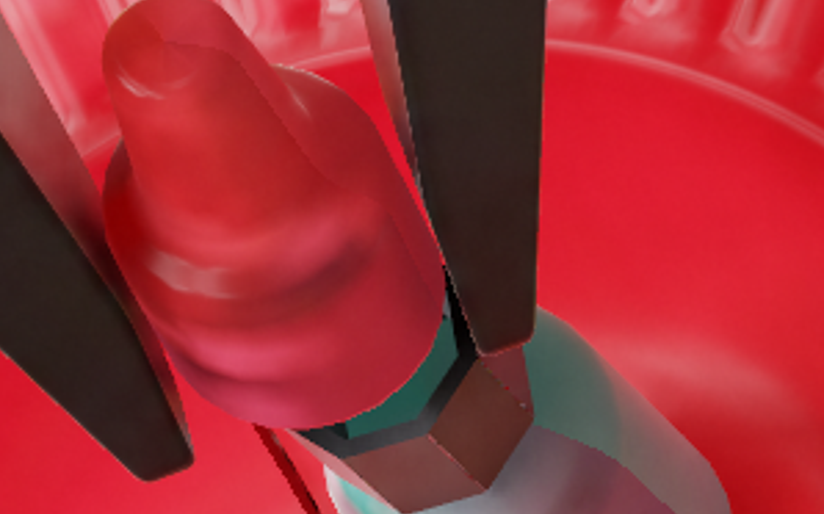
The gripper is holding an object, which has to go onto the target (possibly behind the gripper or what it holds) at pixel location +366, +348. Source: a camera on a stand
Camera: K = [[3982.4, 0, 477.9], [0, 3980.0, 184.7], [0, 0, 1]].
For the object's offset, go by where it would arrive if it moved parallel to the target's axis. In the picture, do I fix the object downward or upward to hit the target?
Fix it downward in the picture.
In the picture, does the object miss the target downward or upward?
It misses upward in the picture.
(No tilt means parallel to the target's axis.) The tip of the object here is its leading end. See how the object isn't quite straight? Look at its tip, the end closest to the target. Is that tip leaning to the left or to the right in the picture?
Left
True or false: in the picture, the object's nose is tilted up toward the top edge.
False
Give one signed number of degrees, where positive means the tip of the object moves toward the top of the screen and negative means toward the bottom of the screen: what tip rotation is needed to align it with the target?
10
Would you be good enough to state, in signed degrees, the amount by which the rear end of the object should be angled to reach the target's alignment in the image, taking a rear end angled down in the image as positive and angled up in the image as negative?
+10°
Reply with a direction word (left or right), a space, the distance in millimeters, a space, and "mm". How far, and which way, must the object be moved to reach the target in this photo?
right 2.7 mm
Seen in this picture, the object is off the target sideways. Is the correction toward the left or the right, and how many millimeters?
Toward the right, 2.7 mm
